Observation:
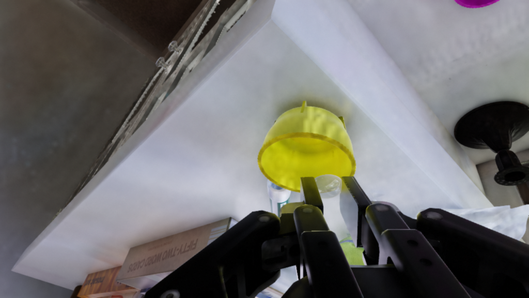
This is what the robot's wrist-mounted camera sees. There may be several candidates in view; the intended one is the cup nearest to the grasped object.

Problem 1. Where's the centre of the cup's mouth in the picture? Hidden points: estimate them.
(305, 167)

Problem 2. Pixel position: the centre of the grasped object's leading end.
(325, 182)

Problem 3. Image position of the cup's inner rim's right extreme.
(351, 172)

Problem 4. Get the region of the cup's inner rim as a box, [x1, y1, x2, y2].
[261, 137, 351, 192]

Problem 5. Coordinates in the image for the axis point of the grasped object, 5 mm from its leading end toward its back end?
(326, 190)

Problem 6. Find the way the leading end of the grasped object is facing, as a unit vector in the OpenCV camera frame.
[0.00, -0.76, 0.65]

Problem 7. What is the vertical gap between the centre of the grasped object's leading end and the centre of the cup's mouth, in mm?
11 mm

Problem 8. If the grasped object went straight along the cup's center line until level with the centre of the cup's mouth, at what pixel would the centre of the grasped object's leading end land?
(326, 167)

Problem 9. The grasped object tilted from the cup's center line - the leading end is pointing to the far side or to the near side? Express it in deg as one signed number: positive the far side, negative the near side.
1

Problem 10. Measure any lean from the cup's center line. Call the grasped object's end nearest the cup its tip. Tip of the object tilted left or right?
Left

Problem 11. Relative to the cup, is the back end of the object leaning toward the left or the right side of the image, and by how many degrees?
Toward the right side, 10 degrees

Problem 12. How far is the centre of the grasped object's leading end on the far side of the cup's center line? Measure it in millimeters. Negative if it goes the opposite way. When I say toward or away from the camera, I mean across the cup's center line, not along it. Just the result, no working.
-3

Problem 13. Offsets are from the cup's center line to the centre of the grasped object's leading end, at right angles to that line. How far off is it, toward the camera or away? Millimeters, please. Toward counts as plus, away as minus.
+3 mm

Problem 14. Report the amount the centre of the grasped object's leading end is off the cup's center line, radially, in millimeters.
13 mm
